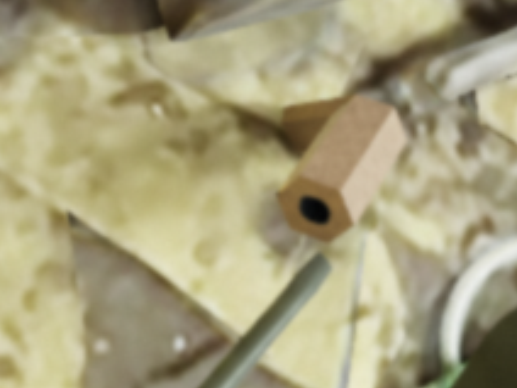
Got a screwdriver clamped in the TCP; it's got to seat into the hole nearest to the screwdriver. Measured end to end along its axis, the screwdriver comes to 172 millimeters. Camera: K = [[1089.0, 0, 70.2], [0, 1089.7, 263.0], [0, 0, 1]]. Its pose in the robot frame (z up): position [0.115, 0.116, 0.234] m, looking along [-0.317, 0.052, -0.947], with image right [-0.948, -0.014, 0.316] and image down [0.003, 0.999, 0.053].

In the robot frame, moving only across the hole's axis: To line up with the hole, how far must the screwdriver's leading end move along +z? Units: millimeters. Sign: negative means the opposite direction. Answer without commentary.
-3
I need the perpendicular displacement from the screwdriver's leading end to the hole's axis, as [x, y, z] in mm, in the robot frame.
[5.1, -3.8, -2.8]
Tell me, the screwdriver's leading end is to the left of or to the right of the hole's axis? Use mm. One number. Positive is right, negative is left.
7
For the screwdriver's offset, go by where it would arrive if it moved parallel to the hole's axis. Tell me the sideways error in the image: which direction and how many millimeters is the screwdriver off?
Right, 7 mm
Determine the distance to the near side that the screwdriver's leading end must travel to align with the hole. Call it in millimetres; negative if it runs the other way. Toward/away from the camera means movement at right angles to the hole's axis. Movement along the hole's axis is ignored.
0
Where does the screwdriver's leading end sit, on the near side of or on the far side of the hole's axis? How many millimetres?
0 mm
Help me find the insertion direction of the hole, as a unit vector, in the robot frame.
[-0.68, -0.59, -0.43]
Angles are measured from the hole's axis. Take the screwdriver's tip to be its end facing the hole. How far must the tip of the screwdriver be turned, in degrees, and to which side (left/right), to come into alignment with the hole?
6 degrees, left
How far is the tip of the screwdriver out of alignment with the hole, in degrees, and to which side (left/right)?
6 degrees, right
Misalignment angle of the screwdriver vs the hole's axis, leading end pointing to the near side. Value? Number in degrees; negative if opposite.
-1
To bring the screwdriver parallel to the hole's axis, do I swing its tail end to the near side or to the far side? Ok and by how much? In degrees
1° to the far side
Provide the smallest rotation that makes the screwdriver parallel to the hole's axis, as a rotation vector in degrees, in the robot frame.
[-1, -3, 6]
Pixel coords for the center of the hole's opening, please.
(314, 210)
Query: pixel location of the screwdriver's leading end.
(325, 260)
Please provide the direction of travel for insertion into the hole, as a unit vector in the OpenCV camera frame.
[0.52, -0.62, 0.59]
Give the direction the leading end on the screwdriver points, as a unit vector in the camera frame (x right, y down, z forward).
[0.60, -0.54, 0.59]
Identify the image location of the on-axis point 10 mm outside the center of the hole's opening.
(294, 241)
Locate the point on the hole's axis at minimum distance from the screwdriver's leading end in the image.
(295, 239)
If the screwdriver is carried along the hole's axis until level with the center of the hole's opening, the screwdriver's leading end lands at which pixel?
(344, 230)
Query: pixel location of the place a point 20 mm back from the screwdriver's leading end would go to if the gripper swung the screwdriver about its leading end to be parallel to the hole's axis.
(283, 329)
